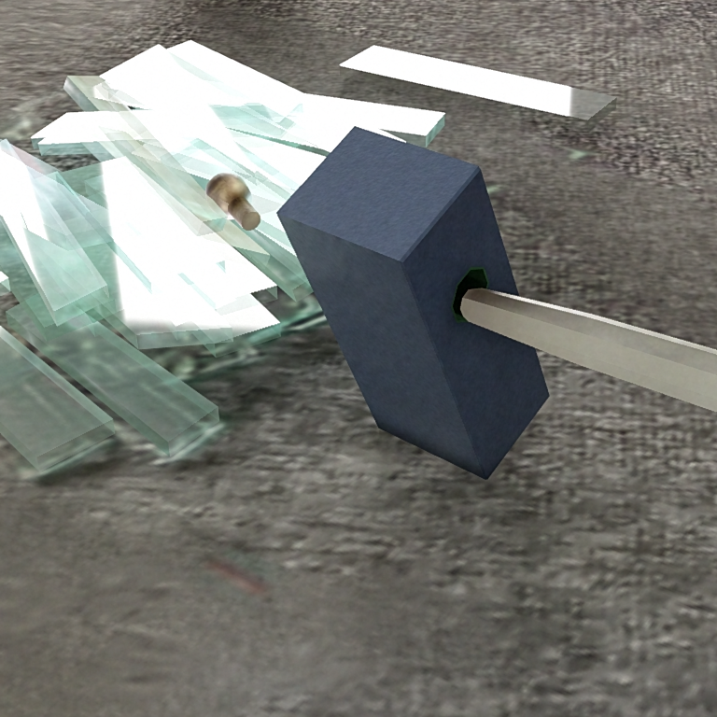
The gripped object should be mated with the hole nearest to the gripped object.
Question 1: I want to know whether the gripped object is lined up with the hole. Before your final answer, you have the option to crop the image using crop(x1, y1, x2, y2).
crop(390, 210, 560, 380)
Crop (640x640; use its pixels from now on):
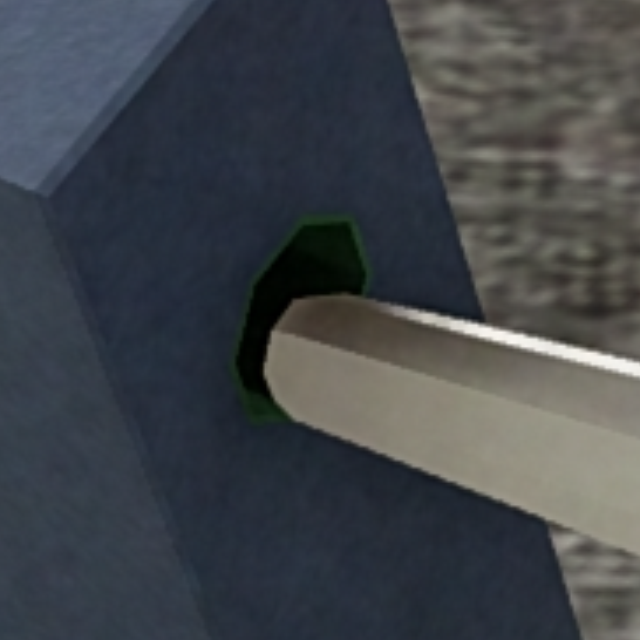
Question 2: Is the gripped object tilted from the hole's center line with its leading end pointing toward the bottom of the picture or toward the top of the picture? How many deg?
down, 3.8 degrees
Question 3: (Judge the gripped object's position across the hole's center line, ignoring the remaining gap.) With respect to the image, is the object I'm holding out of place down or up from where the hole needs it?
down
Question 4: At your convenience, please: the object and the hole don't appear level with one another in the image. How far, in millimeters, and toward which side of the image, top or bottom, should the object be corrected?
Toward the top, 2 mm
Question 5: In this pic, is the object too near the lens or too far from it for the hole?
Too near
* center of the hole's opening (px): [301, 319]
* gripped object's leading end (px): [295, 348]
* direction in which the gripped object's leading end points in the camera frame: [-0.77, -0.28, 0.57]
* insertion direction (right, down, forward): [-0.75, -0.34, 0.56]
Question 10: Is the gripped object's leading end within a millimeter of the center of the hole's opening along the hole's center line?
yes
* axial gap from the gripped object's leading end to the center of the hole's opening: 1 mm
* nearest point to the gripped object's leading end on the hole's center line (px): [313, 323]
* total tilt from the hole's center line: 3.8 degrees
